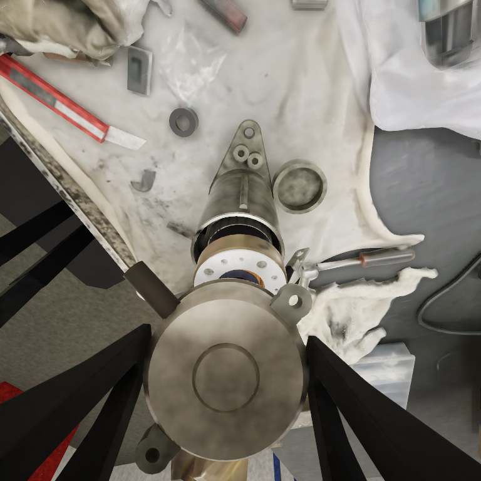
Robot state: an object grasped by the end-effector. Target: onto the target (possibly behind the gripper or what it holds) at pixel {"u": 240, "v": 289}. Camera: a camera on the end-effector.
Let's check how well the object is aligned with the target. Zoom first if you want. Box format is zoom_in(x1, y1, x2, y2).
zoom_in(120, 201, 400, 481)
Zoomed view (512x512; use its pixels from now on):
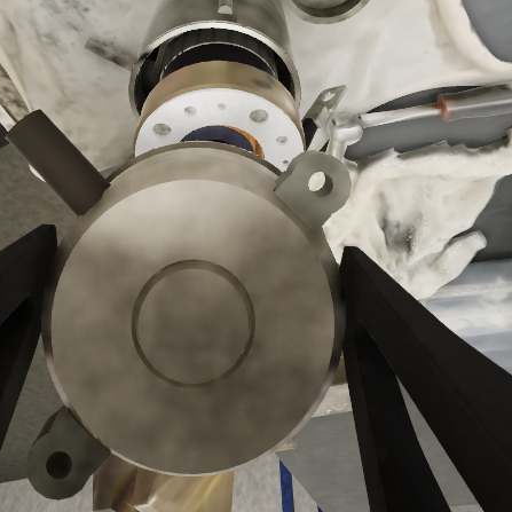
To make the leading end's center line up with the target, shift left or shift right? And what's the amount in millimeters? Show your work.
Leading end at [197, 274], target at [219, 161]
Gap along the axis ≈ 31.3 mm
Pushed straight on, it lands at [205, 185]
Its miss has a component of 12.2 px left
Scale that way ≈ 3.19 px/mm
Offset = 12.2 / 3.19 = 3.8 mm
=> right, 3.8 mm
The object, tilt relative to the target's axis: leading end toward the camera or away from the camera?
away
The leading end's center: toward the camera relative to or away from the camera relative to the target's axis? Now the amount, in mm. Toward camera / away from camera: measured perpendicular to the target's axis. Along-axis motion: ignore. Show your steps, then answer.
Leading end at [197, 274], target at [219, 161]
Gap along the axis ≈ 31.3 mm
Pushed straight on, it lands at [205, 185]
Its miss has a component of 24.4 px away from the camera
Scale that way ≈ 2.33 px/mm
Offset = 24.4 / 2.33 = 10.5 mm
=> away, 10.5 mm
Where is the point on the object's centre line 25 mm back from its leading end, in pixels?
[193, 318]
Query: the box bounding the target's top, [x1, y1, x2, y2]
[134, 91, 304, 219]
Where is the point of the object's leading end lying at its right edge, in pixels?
[329, 282]
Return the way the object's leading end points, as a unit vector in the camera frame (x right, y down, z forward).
[-0.02, 0.08, 1.00]
